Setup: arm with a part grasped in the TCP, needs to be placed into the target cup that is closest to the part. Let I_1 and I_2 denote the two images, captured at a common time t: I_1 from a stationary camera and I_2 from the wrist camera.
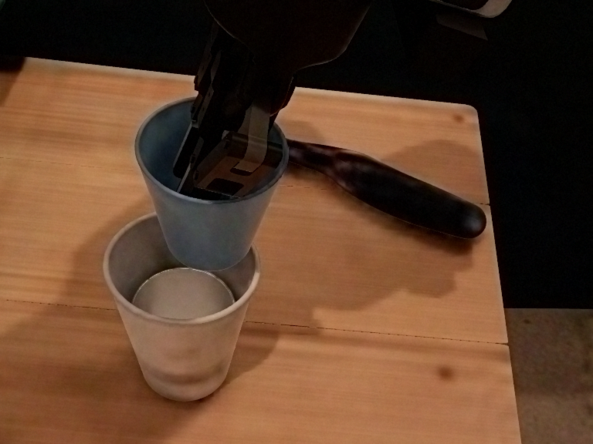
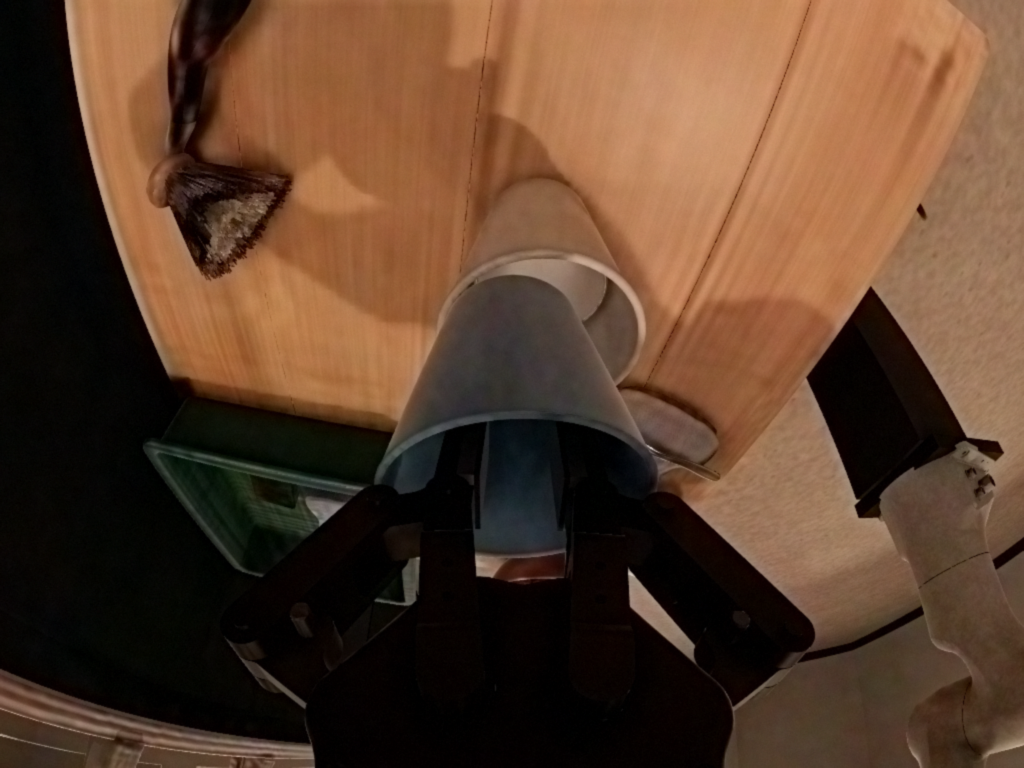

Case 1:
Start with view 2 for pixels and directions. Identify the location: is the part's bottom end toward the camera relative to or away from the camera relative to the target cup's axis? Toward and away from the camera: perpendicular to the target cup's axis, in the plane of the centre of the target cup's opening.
Toward
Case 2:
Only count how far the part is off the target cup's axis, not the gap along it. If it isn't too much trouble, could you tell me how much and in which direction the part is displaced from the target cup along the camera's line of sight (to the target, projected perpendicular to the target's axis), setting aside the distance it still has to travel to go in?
16.3 mm toward the camera
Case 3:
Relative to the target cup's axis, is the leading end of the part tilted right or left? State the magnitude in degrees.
Left, 3 deg
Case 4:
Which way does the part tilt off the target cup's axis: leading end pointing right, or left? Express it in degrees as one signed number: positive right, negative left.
-3
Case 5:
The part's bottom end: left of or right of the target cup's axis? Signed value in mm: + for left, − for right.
12.2
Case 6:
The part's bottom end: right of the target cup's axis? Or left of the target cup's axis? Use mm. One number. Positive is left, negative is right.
12.2
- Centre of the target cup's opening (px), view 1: (182, 262)
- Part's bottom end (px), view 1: (208, 239)
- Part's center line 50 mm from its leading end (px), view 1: (211, 183)
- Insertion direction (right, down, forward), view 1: [-0.09, 0.69, 0.72]
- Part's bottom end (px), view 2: (511, 325)
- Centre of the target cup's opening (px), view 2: (540, 344)
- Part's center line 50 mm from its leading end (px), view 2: (514, 423)
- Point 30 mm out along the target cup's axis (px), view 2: (541, 397)
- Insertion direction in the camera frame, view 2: [0.04, -0.73, 0.68]
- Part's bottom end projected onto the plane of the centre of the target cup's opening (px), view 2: (512, 315)
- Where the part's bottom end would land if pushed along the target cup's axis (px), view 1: (208, 246)
